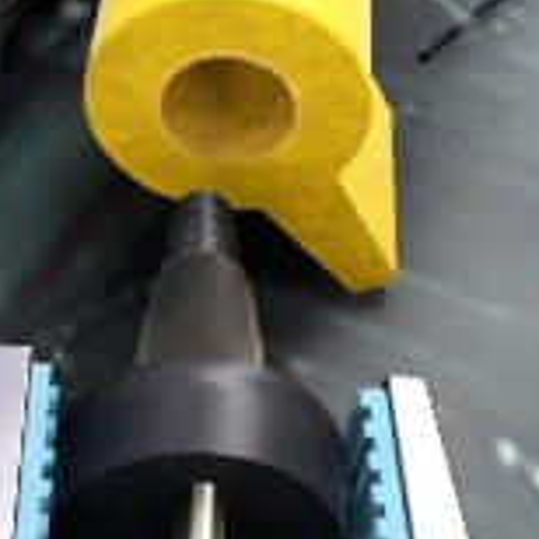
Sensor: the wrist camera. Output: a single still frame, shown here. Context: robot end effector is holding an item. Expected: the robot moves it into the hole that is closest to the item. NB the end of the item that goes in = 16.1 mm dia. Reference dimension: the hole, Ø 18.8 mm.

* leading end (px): (203, 202)
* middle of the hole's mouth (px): (227, 109)
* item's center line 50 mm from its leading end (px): (197, 457)
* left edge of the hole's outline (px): (159, 102)
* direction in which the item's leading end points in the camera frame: [-0.04, -0.57, 0.82]
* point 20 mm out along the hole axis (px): (218, 210)
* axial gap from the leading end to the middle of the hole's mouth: 6.9 mm
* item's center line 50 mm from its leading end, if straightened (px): (172, 504)
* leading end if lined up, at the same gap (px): (224, 142)
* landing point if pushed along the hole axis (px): (206, 169)
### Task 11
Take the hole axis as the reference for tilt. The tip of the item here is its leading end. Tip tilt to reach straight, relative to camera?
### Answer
10° toward the camera.
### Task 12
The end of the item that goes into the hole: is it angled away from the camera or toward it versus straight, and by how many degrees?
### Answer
Away from the camera, 10°
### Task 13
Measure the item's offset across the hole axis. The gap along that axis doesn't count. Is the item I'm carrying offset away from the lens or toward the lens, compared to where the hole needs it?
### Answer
It's offset away from the lens.
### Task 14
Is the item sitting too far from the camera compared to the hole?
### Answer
Yes
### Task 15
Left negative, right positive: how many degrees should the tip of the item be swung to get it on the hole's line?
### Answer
3°
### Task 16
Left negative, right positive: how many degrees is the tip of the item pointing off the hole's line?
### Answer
-3°
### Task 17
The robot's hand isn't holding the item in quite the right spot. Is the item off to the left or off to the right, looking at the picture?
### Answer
It's off to the left.
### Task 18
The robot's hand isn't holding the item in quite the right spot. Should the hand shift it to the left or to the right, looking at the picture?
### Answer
It should shift it to the right.
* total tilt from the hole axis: 10 degrees
